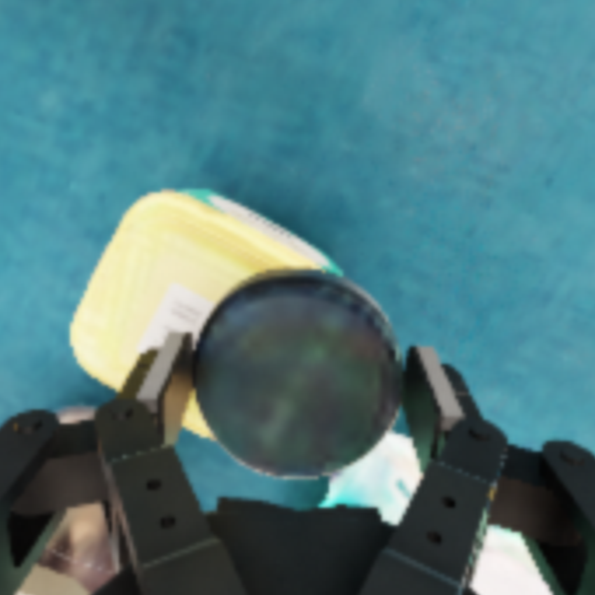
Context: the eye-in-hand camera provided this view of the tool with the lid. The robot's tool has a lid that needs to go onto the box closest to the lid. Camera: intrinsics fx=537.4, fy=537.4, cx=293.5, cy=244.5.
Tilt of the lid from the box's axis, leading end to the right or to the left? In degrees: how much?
0°
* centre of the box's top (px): [213, 342]
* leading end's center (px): [296, 365]
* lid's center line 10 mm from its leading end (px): [296, 380]
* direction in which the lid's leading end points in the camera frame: [0.02, -0.24, 0.97]
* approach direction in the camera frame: [0.03, -0.26, 0.96]
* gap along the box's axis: 2.0 mm
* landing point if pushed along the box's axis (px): [296, 362]
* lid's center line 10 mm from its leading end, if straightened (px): [295, 381]
